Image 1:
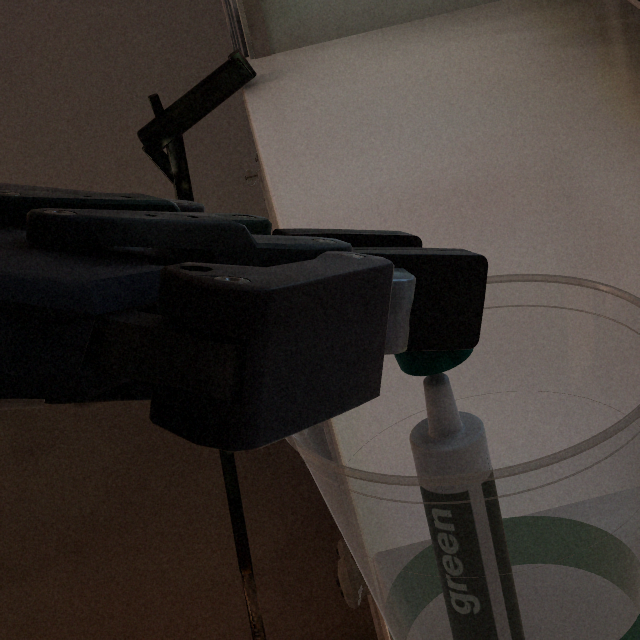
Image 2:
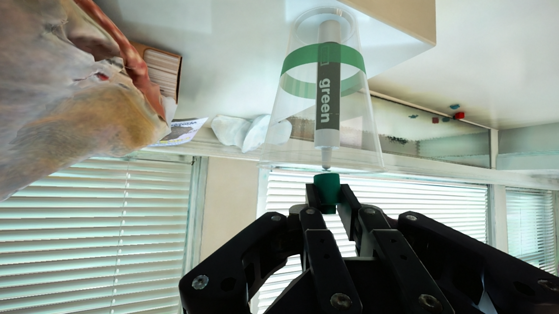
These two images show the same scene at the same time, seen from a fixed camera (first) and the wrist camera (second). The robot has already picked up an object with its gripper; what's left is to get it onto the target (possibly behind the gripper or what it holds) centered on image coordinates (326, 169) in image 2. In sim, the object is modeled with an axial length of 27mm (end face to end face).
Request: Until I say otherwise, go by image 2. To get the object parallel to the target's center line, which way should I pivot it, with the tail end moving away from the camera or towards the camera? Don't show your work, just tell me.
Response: Away
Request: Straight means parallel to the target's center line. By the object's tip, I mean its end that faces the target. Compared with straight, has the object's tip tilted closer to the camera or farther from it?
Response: Farther from the camera.
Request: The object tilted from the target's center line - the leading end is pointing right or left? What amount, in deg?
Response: 5 degrees left
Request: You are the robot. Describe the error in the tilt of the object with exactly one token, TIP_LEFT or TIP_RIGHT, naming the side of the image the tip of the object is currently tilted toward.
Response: TIP_LEFT
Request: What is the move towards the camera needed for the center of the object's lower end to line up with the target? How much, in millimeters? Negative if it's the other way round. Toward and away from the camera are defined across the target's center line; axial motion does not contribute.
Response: 1.9
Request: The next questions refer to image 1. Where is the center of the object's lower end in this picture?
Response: (437, 356)
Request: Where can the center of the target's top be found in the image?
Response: (434, 374)
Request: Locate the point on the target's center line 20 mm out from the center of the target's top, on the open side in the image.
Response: (419, 298)
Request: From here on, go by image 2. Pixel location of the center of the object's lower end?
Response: (326, 174)
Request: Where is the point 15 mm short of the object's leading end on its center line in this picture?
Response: (327, 196)
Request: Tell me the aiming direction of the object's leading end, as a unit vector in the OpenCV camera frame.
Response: [0.00, -0.96, 0.27]
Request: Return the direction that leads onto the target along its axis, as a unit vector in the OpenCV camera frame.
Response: [0.05, -0.99, 0.11]
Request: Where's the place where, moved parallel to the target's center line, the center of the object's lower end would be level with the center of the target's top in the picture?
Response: (326, 169)
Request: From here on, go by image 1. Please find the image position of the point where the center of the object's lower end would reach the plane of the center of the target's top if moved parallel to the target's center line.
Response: (439, 370)
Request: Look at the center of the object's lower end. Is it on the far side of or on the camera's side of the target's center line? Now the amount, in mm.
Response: 1.4 mm to the far side
